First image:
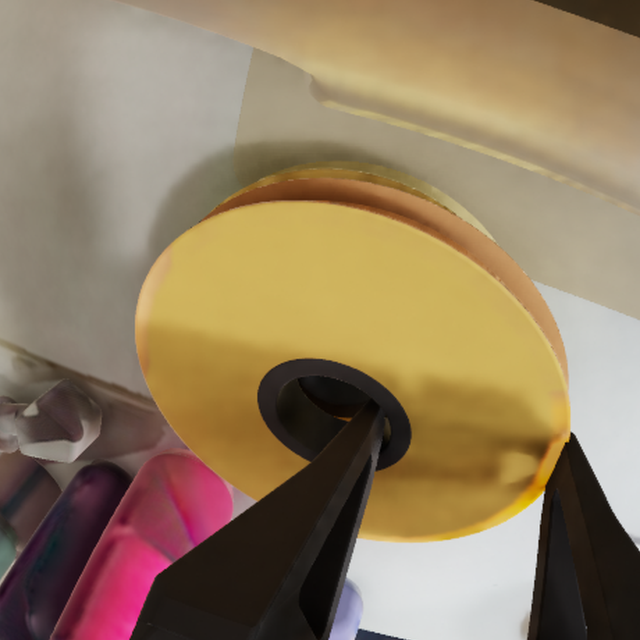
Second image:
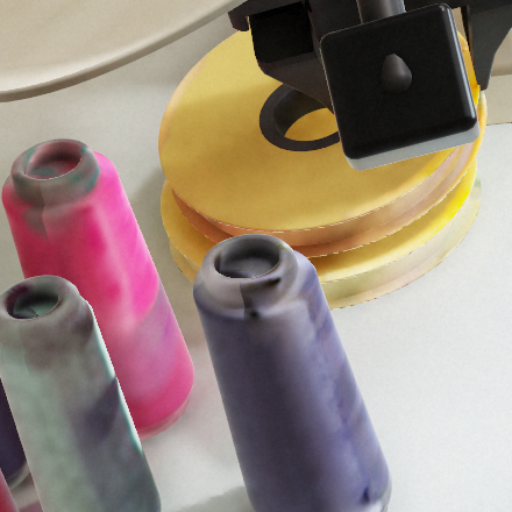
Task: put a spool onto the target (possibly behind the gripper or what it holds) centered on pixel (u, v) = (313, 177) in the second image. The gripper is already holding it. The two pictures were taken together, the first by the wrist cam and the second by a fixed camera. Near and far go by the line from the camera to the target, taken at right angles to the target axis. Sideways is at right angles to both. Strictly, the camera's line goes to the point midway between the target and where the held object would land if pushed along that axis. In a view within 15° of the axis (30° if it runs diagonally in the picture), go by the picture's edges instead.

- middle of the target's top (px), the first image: [337, 365]
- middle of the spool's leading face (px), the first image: [348, 383]
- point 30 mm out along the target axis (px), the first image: [310, 426]
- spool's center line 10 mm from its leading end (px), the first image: [338, 408]
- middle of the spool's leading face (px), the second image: [324, 138]
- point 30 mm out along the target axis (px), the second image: [299, 114]
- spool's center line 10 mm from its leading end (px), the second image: [318, 120]
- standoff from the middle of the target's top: 14.0 mm
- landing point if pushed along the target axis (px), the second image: [330, 167]
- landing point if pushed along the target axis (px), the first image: [358, 357]
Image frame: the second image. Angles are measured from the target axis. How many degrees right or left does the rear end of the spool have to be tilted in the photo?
4° right.
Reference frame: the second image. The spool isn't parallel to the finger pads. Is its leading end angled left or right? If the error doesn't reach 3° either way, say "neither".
neither
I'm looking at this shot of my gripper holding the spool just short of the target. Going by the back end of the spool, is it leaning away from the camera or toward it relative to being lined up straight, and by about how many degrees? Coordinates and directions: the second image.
Toward the camera, 7°
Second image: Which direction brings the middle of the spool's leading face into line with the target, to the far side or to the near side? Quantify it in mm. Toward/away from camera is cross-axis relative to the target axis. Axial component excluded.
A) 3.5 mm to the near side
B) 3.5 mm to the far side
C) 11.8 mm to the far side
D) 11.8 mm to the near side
A
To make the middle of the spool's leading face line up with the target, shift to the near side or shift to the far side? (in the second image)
near side
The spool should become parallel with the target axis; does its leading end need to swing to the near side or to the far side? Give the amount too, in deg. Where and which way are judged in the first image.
far side, 8°
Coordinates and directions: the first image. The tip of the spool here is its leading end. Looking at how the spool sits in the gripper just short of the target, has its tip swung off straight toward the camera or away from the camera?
Its tip has swung 8° toward the camera.
